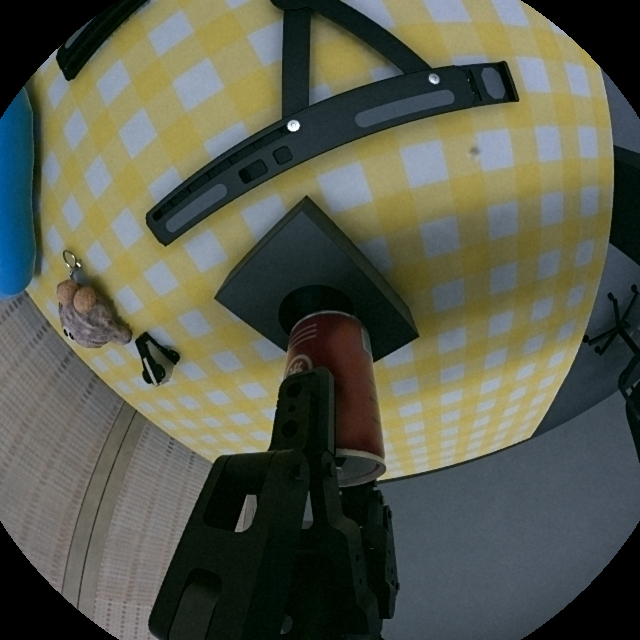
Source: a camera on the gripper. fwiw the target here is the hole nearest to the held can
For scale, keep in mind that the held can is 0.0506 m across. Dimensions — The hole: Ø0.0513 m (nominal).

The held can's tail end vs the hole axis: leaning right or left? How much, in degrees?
0°
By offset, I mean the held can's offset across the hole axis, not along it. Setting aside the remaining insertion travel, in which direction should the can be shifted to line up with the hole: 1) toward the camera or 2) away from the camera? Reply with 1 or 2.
1
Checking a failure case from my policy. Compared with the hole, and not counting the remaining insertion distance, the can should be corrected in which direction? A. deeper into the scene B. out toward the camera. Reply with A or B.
B
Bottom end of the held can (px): (329, 340)
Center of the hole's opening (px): (317, 318)
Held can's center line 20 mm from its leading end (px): (329, 364)
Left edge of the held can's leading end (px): (290, 339)
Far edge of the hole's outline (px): (316, 346)
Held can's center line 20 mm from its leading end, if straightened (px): (329, 364)
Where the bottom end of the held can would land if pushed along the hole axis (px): (329, 327)
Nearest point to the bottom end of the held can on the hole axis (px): (316, 330)
